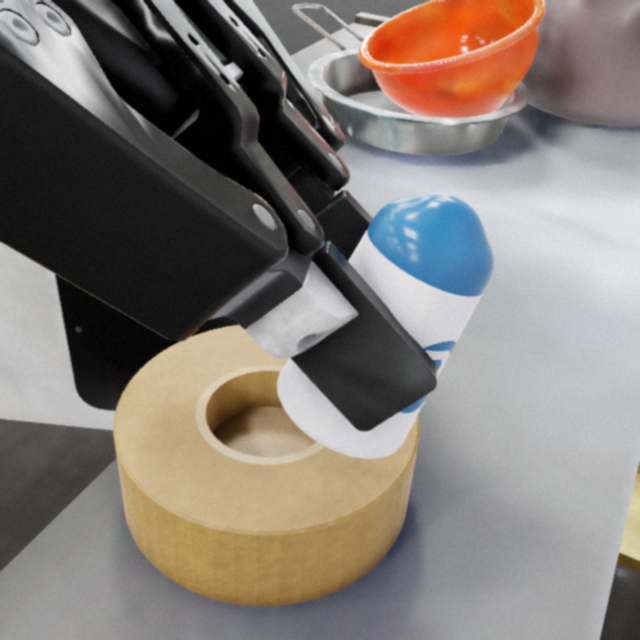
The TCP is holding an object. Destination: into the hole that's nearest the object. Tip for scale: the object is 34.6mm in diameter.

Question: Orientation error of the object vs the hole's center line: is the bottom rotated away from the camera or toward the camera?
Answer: Toward
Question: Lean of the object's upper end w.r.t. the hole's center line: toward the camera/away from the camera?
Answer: Away
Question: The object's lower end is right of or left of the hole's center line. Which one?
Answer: Right
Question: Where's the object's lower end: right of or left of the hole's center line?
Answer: Right
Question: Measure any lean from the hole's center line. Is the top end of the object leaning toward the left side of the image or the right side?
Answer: Right side
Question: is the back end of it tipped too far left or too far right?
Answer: right
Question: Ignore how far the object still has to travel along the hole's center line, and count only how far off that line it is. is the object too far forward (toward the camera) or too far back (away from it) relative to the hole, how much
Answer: too far forward, 20.5 mm
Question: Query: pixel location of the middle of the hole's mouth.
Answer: [268, 411]
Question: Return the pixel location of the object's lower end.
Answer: [338, 412]
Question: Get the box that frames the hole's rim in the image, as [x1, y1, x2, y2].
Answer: [205, 370, 331, 456]
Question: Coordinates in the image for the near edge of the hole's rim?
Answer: [264, 456]
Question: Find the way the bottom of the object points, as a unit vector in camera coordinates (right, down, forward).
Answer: [-0.41, 0.79, 0.45]
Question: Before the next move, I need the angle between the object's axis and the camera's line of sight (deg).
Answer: 58°
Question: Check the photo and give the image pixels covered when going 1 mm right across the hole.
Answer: 3.5
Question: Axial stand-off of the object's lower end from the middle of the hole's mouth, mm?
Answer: 19.7 mm
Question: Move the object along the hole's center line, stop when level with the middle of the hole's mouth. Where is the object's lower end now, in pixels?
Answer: [333, 467]
